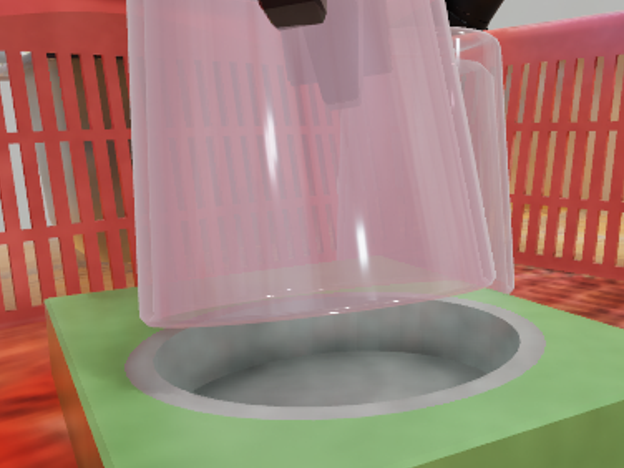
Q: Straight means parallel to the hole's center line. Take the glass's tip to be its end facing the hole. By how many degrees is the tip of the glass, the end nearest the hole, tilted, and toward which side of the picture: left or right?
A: 5° to the right
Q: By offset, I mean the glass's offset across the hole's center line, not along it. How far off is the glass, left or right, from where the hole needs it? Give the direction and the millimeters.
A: 2.9 mm left
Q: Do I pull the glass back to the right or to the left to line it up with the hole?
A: right
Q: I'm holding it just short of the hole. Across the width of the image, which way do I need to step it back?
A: To the right.
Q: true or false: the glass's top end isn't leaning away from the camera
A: false
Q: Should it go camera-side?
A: No.
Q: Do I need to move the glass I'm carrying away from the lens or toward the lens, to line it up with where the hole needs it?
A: I need to move it away from the lens.
